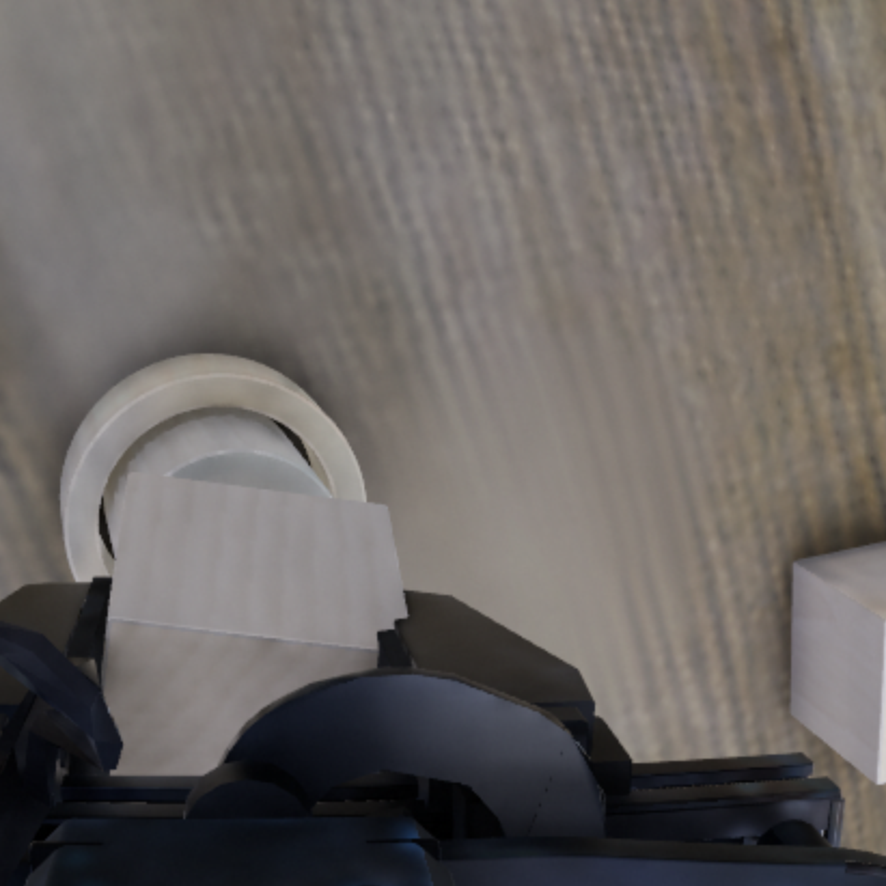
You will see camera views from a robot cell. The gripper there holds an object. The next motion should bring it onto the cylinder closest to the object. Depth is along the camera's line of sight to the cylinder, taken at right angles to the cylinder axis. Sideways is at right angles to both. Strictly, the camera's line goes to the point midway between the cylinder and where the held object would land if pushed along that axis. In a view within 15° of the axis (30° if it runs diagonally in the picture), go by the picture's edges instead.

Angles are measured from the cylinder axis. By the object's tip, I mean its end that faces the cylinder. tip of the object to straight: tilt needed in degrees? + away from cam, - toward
+8°

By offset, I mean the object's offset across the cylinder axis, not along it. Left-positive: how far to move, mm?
-1.3 mm

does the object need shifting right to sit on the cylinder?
yes

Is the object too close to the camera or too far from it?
Too close

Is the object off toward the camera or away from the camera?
toward the camera

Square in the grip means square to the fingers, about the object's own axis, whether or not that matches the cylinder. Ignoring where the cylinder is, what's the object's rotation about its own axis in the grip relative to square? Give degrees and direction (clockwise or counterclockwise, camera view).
9° clockwise

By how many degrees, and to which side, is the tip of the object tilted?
13° to the right

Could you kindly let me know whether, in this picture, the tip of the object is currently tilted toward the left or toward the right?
The tip is tilted toward the right.

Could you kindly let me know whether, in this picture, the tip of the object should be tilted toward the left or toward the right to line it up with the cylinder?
The tip should be tilted toward the left.
